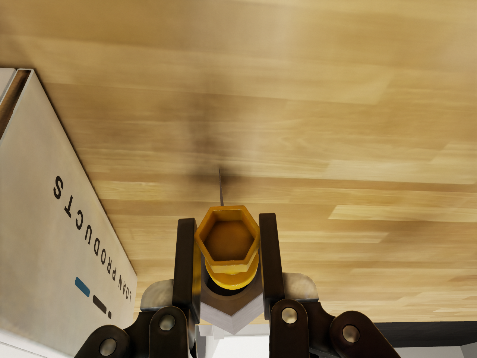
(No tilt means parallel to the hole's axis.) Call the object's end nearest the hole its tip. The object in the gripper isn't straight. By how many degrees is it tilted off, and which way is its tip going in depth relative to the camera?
10°, tip away from the camera

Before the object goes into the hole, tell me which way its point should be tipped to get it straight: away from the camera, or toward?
Toward

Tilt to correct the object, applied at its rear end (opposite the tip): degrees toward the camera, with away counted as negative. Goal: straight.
-10°

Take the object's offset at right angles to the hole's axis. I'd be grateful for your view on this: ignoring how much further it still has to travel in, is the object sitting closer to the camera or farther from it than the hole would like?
farther

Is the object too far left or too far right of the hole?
right

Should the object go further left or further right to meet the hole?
left

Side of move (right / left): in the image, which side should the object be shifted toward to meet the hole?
Left
